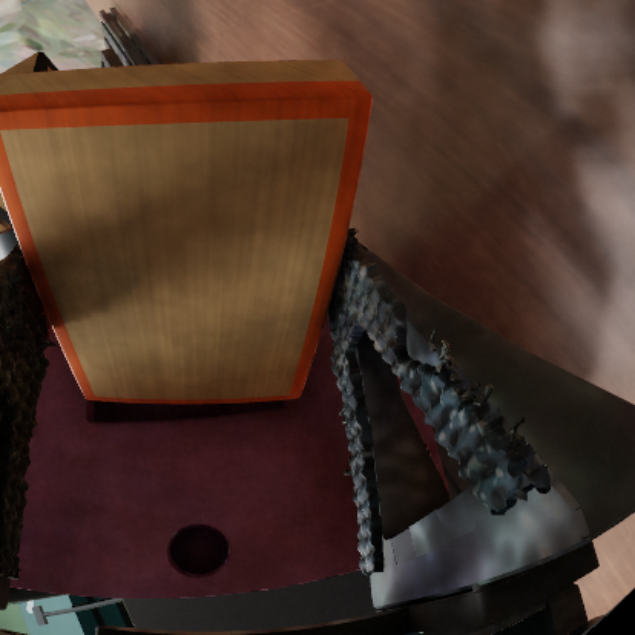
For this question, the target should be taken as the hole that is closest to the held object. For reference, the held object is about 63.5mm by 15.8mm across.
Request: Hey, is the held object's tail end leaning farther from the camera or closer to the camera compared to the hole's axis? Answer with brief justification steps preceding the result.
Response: If it were straight, the held object would be seen about 18° from end-on
It's seen about 29° from end-on
Its tail end leans 29 - 18 = 11° farther from the camera, so its leading end points closer to the camera
So: Farther
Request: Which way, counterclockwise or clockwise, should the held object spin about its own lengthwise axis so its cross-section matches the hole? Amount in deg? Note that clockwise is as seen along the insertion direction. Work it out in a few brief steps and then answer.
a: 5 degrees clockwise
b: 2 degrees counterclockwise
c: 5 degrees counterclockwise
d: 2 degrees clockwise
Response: Across its leading end, its midline runs from [88, 379] to [297, 377]
Matched to the hole, that would run from [87, 386] to [296, 370]
So it's rolled about 5° clockwise
So: c
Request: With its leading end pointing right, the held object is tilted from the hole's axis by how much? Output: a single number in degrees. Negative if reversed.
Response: -2
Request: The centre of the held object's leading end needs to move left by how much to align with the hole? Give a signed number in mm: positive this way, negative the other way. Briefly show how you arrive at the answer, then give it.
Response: Leading end at [192, 382], hole at [185, 393]
Gap along the axis ≈ 12.3 mm
Pushed straight in, it lands at [193, 393]
Its miss has a component of 7.8 px right
Scale that way ≈ 3.1 px/mm
Offset = 7.8 / 3.1 = 2.5 mm
So: 2.5
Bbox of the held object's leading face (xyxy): [84, 356, 300, 401]
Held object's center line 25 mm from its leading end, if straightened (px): [188, 353]
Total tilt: 11 degrees
